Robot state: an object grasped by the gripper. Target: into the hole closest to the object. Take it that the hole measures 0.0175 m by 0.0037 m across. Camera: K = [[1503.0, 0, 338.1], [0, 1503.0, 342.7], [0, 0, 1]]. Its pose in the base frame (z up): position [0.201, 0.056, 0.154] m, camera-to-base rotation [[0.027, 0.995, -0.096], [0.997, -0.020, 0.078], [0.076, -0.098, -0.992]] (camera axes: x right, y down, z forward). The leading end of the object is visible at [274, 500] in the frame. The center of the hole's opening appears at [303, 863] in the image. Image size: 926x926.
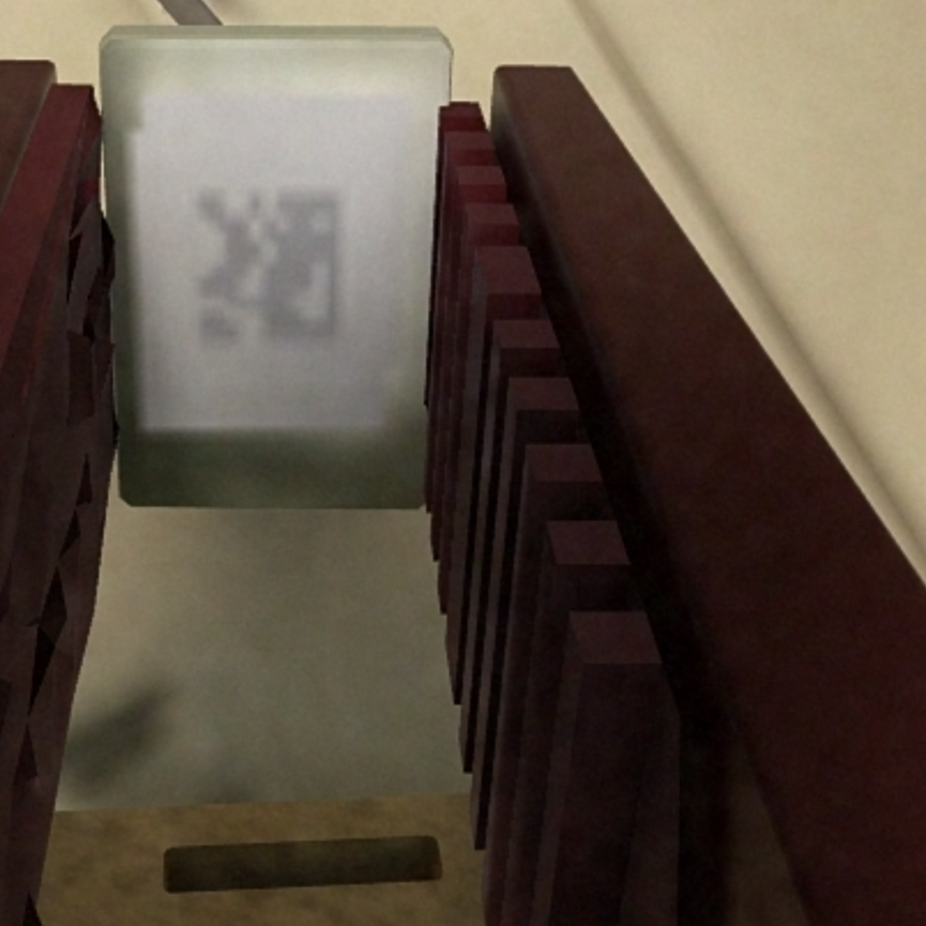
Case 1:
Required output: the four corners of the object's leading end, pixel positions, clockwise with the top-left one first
[122, 487], [424, 486], [429, 513], [118, 515]
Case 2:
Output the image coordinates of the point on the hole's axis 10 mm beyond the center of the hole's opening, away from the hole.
[304, 745]
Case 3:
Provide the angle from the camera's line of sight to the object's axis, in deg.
59 deg
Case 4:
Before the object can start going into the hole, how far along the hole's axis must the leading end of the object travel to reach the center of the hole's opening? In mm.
27.2 mm
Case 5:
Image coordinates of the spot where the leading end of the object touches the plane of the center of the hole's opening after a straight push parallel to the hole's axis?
[274, 854]
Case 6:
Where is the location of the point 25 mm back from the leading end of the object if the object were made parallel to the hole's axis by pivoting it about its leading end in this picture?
[274, 58]
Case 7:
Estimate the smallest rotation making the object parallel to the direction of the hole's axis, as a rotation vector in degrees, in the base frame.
[0, 4, 0]
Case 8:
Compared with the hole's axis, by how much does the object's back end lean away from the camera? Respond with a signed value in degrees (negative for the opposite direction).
4
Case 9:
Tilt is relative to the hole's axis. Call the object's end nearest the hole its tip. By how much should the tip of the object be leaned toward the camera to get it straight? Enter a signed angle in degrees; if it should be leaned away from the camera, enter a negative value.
-4°
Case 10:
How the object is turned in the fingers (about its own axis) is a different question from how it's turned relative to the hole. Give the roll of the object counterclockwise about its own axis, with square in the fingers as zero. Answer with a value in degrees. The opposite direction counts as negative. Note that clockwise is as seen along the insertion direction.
1
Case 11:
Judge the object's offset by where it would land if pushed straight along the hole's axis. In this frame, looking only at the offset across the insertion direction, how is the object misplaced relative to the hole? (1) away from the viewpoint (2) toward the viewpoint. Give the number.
1
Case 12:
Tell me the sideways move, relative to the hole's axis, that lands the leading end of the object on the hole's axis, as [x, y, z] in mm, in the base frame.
[0.5, 1.8, 0.7]
